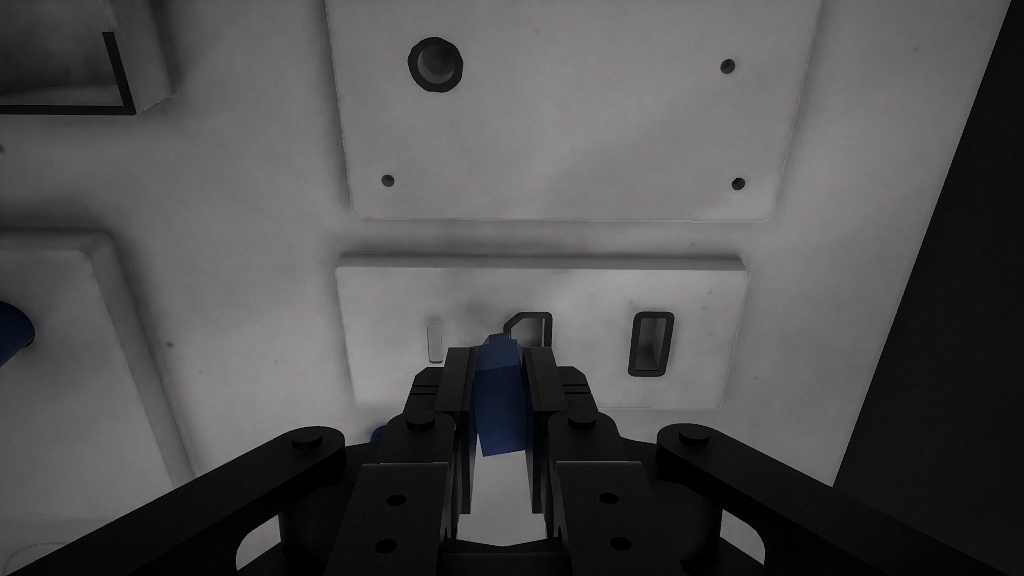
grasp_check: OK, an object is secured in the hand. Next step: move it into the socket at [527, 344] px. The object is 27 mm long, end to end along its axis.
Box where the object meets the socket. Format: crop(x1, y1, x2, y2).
crop(370, 160, 690, 480)
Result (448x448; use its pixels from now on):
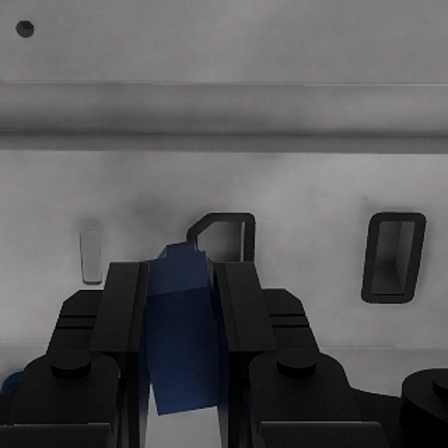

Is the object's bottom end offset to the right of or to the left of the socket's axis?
left

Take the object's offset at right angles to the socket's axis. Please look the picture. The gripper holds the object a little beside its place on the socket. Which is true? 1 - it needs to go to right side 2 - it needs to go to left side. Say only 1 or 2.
1

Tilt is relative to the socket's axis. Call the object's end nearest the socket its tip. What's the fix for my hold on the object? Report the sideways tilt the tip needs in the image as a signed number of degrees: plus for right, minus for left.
2°

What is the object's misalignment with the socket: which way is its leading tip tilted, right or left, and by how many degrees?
Left, 2 degrees

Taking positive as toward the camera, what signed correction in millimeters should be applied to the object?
-8.7 mm

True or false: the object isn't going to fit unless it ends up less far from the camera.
False

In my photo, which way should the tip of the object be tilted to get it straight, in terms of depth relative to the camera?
Toward the camera

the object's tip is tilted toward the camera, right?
no

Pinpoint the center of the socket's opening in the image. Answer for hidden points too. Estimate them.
(220, 258)

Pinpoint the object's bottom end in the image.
(182, 287)

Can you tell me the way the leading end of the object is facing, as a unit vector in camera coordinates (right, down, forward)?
[-0.02, -0.28, 0.96]

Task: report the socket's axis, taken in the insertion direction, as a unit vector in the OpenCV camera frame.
[0.01, -0.51, 0.86]

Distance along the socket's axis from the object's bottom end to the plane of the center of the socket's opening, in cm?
2.16 cm

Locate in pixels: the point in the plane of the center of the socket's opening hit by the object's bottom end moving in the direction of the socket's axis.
(184, 223)

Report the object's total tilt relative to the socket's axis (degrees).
15 degrees
